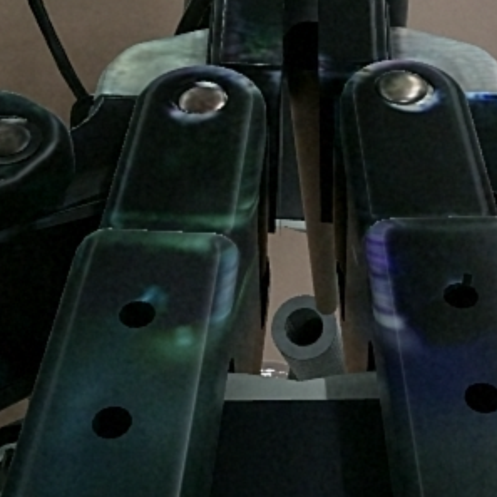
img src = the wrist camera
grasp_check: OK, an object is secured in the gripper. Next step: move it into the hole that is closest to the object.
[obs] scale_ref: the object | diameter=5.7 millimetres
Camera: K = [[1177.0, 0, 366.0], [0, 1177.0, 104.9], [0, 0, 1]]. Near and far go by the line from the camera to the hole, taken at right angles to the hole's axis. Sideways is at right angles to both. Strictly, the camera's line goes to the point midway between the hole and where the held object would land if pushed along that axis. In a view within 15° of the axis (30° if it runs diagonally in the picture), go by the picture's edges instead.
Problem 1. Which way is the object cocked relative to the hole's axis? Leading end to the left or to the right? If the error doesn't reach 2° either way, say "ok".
Left

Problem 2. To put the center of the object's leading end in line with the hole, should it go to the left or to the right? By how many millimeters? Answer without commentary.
Left, 8 mm

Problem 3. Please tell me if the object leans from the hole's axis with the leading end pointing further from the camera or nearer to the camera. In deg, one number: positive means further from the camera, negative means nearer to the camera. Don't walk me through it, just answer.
+8

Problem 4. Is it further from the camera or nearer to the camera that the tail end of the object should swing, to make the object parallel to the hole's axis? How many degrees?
Further, 8°

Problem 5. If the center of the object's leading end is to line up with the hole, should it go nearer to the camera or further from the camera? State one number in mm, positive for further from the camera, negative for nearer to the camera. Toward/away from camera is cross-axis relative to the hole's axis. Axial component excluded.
+6

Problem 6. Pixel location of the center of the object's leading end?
(326, 304)

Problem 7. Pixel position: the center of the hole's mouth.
(303, 326)

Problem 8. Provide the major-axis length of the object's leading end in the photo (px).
23 px

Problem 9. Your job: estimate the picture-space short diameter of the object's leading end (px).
22 px

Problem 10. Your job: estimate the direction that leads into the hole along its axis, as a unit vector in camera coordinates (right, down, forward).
[0.08, 0.41, 0.91]

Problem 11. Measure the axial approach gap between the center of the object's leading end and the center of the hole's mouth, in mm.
30 mm

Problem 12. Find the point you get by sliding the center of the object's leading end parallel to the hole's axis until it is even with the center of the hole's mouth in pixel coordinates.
(338, 331)

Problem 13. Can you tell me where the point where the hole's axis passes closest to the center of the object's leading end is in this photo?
(288, 299)
